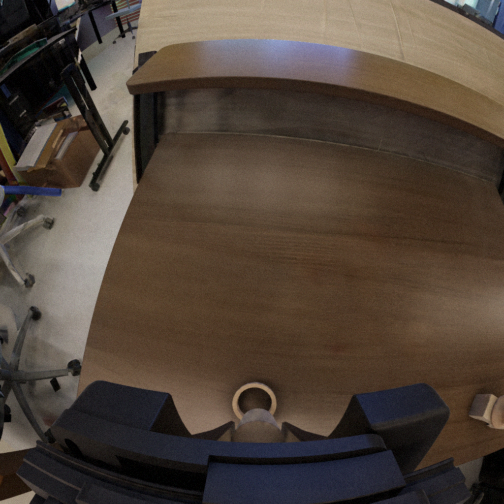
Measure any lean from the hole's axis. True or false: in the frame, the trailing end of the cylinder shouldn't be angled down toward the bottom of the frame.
False

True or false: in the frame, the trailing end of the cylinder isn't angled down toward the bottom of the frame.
True

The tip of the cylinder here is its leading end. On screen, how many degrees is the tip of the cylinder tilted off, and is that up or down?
5°, down

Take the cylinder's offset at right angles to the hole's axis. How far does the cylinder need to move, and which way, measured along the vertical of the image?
16 mm toward the top

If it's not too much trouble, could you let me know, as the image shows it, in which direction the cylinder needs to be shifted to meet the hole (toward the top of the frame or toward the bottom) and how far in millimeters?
Toward the top of the frame, 16 mm

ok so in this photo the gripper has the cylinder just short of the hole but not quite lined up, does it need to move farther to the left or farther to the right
farther to the left

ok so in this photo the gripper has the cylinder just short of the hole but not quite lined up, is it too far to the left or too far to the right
too far to the right

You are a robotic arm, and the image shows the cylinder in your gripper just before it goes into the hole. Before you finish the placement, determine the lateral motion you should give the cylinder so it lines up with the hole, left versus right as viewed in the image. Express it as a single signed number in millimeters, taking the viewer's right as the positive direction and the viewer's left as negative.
-4 mm
